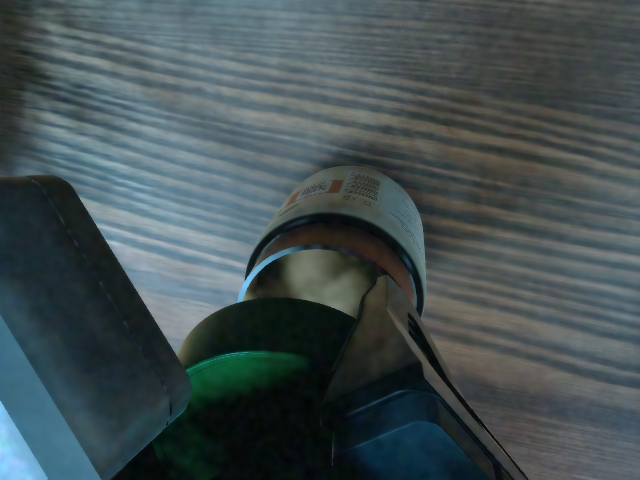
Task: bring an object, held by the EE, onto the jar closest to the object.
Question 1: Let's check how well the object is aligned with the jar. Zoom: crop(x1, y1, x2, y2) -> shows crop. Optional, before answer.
crop(120, 100, 500, 480)
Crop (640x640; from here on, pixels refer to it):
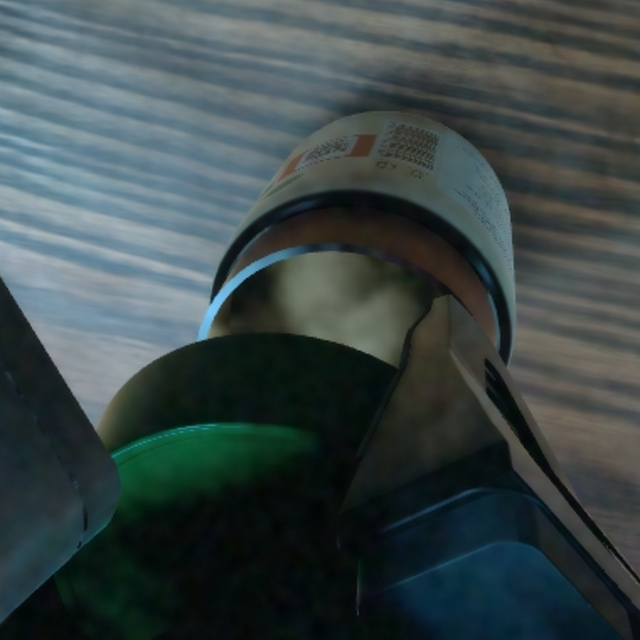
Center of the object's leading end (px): (285, 495)
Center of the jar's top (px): (341, 382)
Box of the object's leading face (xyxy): [92, 331, 486, 629]
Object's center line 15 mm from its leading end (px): (270, 565)
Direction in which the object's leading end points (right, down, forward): [0.11, -0.48, 0.87]
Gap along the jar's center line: 28.1 mm
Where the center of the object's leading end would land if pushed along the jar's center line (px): (316, 403)
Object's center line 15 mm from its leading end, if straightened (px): (264, 557)
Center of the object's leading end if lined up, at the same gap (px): (314, 472)

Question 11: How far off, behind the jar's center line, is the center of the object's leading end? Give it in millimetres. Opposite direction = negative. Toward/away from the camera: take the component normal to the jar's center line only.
6.5

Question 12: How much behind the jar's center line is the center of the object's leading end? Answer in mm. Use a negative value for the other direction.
6.5

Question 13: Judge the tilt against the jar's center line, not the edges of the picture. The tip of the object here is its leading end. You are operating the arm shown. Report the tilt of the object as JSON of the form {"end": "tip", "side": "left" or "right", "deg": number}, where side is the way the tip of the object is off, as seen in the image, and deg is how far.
{"end": "tip", "side": "left", "deg": 5}

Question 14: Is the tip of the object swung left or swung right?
It's swung left.

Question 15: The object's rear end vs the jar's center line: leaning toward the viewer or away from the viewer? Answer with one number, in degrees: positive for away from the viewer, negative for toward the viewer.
4
